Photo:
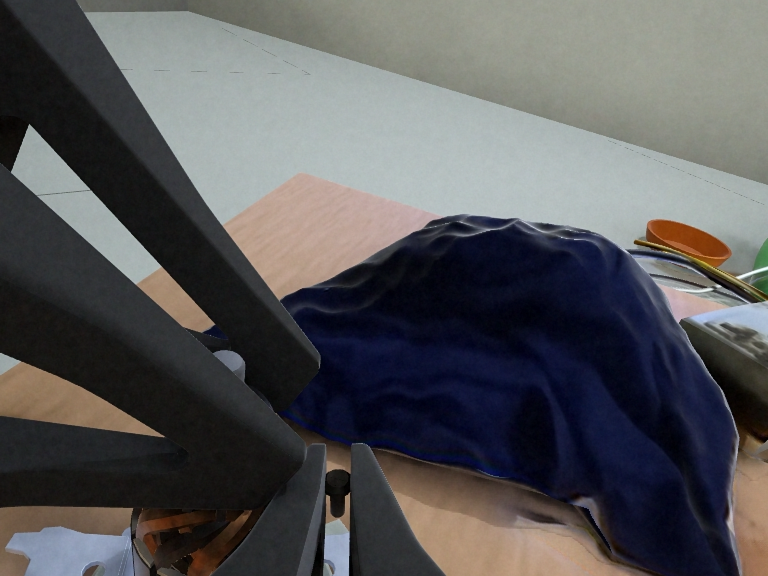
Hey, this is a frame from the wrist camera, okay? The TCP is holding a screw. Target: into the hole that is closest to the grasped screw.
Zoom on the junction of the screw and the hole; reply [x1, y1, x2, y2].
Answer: [250, 426, 400, 576]
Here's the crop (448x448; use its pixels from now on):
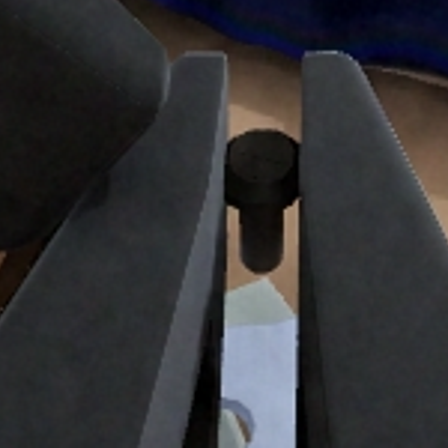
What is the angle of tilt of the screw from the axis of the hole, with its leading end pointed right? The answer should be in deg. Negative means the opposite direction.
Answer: 8
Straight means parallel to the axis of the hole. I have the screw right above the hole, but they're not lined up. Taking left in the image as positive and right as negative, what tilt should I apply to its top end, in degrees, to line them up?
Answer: -8°
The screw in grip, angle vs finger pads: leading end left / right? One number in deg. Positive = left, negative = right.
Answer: 0
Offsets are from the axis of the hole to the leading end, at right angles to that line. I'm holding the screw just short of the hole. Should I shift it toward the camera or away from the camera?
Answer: I should shift it away from the camera.
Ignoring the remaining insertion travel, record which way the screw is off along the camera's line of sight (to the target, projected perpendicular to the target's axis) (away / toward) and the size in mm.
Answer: Toward, 2 mm
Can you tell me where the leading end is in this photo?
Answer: (261, 259)
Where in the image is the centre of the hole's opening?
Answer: (223, 426)
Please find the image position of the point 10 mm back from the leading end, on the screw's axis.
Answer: (261, 154)
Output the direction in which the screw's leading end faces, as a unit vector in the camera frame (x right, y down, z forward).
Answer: [-0.04, 0.84, 0.54]
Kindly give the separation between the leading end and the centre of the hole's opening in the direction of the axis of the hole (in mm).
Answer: 22
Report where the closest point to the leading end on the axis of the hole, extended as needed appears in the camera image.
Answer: (269, 227)
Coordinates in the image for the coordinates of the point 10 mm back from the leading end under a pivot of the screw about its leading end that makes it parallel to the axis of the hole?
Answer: (285, 155)
